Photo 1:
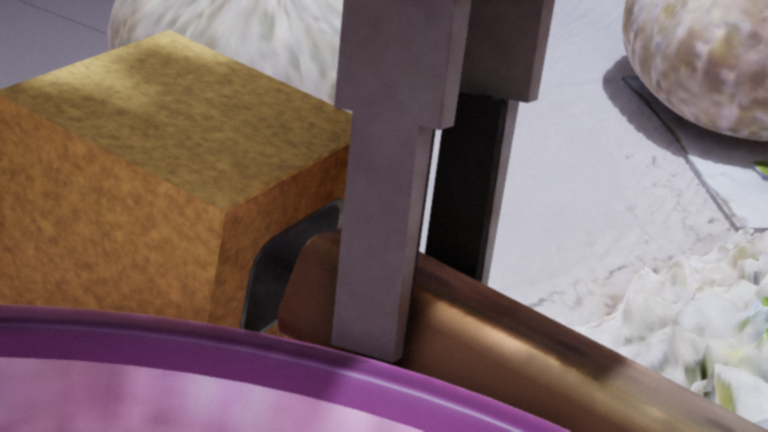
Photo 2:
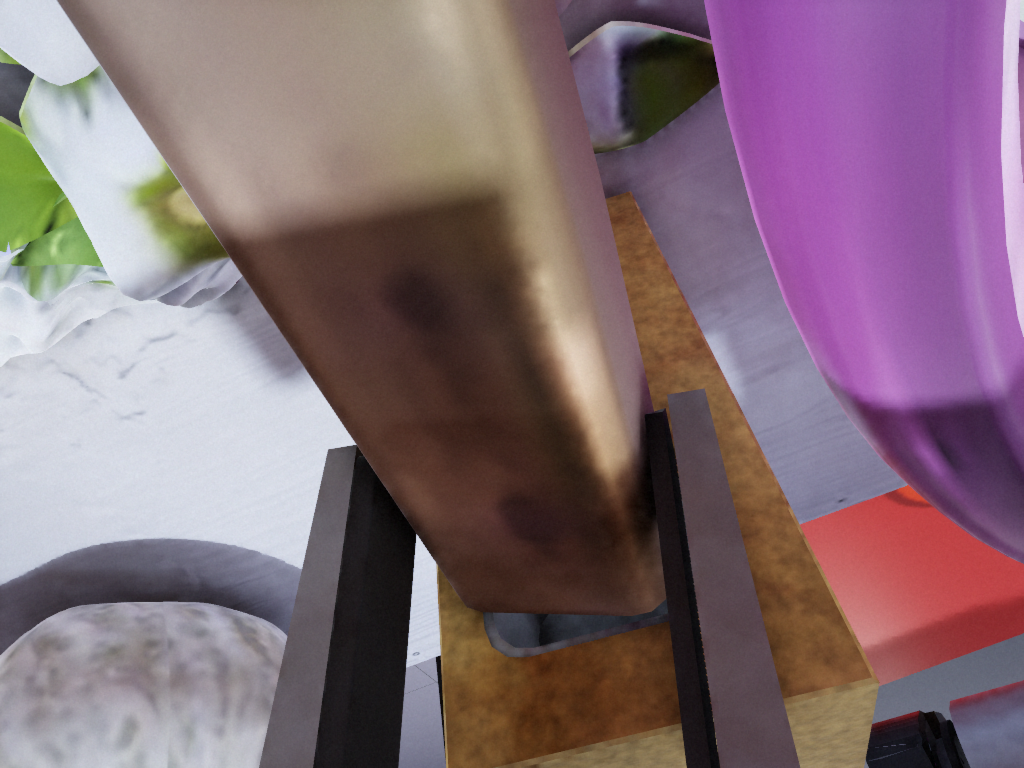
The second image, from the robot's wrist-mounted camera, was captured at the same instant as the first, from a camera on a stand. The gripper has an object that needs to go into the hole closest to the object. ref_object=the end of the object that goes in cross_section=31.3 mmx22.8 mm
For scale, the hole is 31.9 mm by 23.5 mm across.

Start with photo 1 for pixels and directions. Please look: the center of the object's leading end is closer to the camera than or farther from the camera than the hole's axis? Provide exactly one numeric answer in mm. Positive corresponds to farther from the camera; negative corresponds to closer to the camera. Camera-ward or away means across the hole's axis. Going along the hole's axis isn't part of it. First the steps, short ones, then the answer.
Photo 1: leading end at [319, 273], hole at [293, 269]
Photo 2: leading end at [566, 545], hole at [590, 557]
Let g be the gap along the axis, d the offset away from photo 1's camera, and s the offset downward in photo 1
s ≈ -1.8 mm
In photo 1 it looks 5.4 mm out along the axis: 0.92 g + 0.4 d = 5.4
In photo 2 it looks -2.5 mm across the axis (right is positive): -0.73 d + 0.69 s = -2.5
Solving: g = 5.1 mm, d = 1.7 mm
So: 1.7
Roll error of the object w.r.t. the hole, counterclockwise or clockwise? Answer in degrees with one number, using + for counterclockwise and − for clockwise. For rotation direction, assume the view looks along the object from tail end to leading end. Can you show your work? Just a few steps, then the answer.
Across its leading end, its midline runs from [301, 321] to [338, 224]
Matched to the hole, that would run from [309, 316] to [330, 228]
So it's rolled about 17° clockwise
So: -17
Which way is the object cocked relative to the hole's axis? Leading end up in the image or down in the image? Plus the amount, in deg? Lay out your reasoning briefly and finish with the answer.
Leading end at [319, 273]
50 mm back along its center line: [527, 382]
If it were straight, that would be at [527, 381]
The difference has a component of 1.2 px down in the image
At about 5.06 px/mm, that's 1.2 / 5.06 = 0.2 mm
Its tail end leans asin(0.2 / 50) = 0° that way
So: 0 degrees
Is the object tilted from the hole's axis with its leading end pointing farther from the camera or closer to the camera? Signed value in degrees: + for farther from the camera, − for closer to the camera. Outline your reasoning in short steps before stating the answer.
If it were straight, the object would be seen about 68° from end-on
It's seen about 68° from end-on
Its tail end leans 68 - 68 = 0°
So: 0
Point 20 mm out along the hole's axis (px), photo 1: [372, 310]
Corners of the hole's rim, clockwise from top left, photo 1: [257, 250], [343, 197], [324, 285], [240, 345]
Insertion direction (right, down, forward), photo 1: [-0.84, -0.41, 0.36]
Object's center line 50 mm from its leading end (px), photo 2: [446, 277]
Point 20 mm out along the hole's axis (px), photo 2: [559, 479]
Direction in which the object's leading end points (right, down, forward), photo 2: [0.29, 0.69, 0.67]
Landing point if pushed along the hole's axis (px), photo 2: [574, 563]
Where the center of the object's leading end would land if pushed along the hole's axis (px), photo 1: [300, 263]
